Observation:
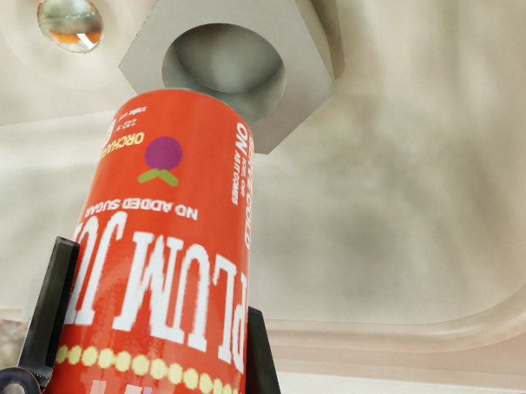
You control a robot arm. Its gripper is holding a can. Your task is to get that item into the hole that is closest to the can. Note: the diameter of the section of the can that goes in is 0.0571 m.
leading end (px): (183, 127)

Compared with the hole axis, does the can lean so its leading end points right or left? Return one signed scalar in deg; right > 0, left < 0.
-4

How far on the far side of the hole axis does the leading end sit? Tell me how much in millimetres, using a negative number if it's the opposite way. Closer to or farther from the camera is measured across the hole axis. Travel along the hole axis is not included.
3.8

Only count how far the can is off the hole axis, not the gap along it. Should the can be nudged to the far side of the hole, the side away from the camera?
No
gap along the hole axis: 35.1 mm
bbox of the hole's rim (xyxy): [161, 23, 285, 126]
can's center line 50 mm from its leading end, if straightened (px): (153, 230)
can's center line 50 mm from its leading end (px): (161, 247)
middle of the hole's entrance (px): (222, 78)
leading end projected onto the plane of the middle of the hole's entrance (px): (197, 79)

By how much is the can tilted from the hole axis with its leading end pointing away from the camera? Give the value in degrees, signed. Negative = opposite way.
-11

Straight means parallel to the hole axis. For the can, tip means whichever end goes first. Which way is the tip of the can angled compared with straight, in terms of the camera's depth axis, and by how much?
Toward the camera, 11°
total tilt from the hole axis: 11°
